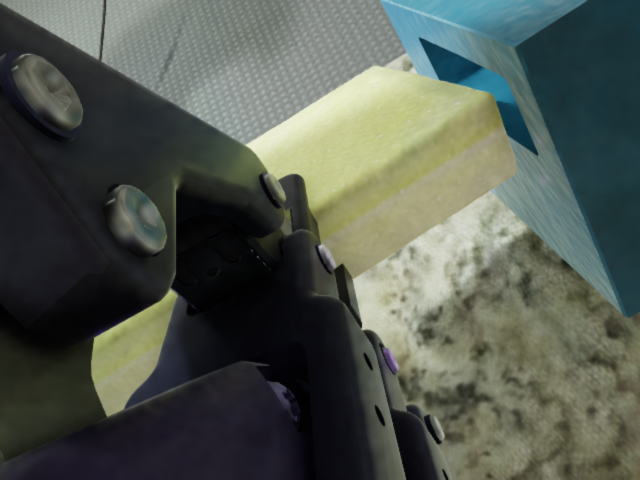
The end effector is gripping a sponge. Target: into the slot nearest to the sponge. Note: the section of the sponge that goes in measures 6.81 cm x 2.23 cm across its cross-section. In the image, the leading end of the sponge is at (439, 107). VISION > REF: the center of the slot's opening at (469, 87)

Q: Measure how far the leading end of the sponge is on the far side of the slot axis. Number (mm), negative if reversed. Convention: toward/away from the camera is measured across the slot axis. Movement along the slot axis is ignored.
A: -10.3
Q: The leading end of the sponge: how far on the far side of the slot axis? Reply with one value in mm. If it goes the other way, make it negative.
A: -10.3
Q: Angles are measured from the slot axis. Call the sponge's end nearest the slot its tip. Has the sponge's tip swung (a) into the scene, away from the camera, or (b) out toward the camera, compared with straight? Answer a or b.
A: a
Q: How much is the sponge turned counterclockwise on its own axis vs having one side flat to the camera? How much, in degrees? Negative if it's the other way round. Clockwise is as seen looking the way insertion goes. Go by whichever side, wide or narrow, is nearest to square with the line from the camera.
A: -23
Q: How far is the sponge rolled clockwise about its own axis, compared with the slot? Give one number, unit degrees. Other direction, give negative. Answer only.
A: 1
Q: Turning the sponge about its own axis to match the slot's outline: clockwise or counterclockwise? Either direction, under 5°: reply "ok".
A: ok
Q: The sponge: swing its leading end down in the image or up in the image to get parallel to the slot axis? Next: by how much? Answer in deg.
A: 0°
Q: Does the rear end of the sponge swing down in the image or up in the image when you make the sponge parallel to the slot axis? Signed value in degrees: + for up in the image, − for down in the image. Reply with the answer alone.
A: 0
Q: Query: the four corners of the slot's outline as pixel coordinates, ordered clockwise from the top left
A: (417, 35), (505, 77), (539, 157), (445, 93)
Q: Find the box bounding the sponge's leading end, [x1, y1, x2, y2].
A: [377, 61, 523, 169]
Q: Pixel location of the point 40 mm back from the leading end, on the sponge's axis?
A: (319, 182)
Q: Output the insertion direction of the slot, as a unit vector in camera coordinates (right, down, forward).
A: [0.84, -0.52, -0.13]
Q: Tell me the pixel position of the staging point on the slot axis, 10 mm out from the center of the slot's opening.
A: (439, 105)
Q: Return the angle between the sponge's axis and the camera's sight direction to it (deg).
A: 69°
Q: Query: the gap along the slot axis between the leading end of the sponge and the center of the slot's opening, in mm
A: 12.0 mm
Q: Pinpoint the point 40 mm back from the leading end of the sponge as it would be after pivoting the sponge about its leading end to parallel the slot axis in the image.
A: (319, 183)
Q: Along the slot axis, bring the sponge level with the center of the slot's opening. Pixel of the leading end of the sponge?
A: (477, 83)
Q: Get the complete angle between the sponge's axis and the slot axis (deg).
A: 11°
